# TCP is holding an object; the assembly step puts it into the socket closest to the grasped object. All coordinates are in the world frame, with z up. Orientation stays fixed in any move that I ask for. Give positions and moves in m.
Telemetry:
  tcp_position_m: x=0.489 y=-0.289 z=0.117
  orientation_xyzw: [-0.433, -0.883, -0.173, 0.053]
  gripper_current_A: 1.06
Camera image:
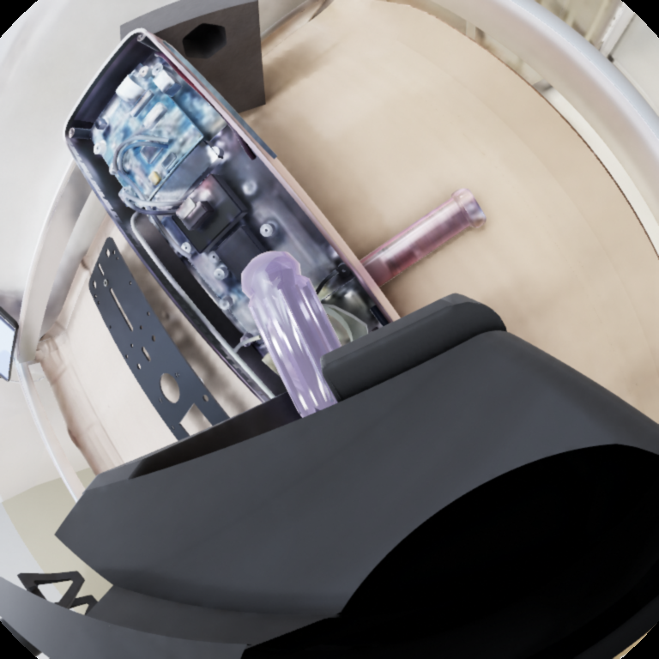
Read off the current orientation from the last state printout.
[-0.433, -0.883, -0.173, 0.053]
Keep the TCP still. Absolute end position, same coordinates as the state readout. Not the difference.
x=0.489 y=-0.289 z=0.117
